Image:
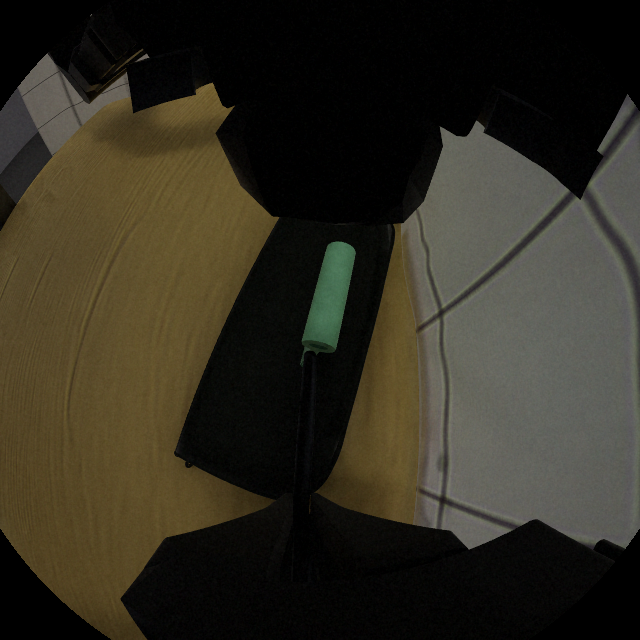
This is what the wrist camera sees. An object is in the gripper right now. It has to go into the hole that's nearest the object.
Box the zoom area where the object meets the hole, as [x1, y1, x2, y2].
[240, 330, 360, 450]
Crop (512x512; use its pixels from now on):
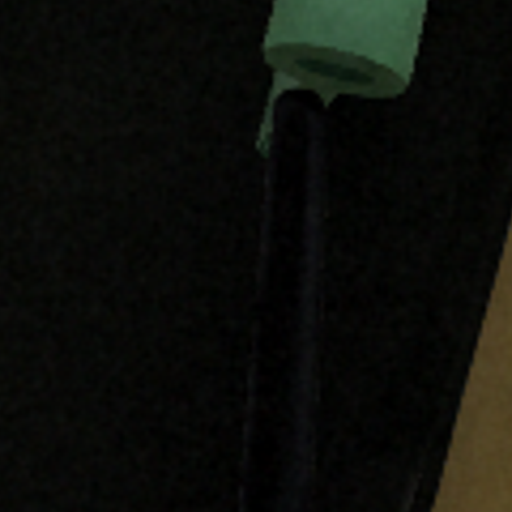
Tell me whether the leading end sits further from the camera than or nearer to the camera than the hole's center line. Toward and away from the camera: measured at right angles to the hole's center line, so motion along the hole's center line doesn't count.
nearer
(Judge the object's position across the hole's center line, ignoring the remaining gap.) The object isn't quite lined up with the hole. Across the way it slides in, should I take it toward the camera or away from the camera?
away
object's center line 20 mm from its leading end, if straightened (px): (245, 313)
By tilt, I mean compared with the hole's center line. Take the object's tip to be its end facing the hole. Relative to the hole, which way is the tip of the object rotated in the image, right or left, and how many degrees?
Left, 9.4 degrees
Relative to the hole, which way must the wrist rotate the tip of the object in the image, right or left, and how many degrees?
Right, 9.4 degrees
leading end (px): (300, 88)
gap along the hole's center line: 3 mm
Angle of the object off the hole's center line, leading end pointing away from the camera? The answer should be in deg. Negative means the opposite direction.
-16.4
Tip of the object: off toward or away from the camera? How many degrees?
Toward, 16.4°
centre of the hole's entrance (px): (334, 71)
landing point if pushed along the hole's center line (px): (308, 57)
